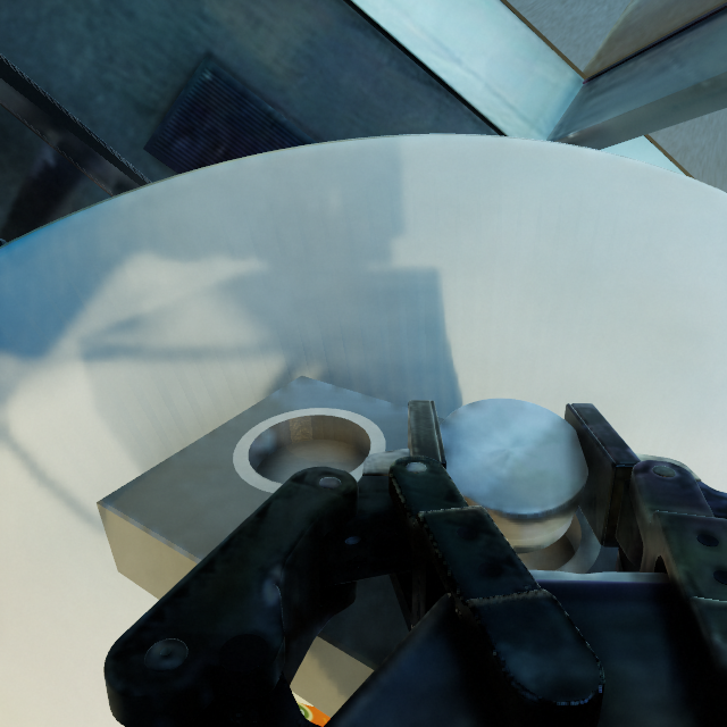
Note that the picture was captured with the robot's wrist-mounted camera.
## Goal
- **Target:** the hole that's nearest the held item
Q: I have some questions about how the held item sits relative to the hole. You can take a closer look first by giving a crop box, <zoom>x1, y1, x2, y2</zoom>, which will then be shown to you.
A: <zoom>350, 410, 640, 700</zoom>
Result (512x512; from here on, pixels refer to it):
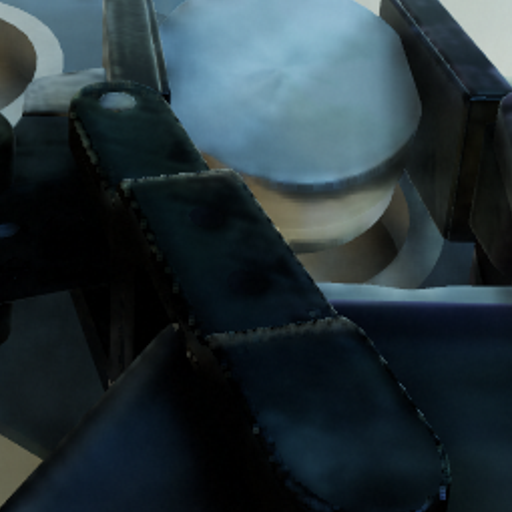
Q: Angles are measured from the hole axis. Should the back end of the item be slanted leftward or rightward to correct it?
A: It should be slanted leftward.
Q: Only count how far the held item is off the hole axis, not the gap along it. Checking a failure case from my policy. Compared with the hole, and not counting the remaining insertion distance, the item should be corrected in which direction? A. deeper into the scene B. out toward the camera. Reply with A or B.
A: B
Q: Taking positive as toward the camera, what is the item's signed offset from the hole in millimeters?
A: -5 mm
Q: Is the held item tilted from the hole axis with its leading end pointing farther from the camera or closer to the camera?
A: farther
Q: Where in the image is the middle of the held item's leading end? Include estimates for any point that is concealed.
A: [270, 146]
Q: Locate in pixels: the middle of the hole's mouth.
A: [268, 195]
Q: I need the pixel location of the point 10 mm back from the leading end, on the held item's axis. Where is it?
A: [276, 104]
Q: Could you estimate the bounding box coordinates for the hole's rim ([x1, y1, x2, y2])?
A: [134, 114, 409, 298]
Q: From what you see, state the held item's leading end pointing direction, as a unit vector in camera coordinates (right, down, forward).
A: [0.05, 0.77, 0.64]
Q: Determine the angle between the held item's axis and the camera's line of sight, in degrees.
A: 39
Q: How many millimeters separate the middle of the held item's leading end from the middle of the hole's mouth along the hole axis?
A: 5 mm
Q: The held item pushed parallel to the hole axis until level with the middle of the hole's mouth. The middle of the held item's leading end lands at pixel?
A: [268, 172]
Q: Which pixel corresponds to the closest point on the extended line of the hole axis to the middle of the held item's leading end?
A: [270, 168]
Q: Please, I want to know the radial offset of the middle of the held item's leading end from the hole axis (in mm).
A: 5
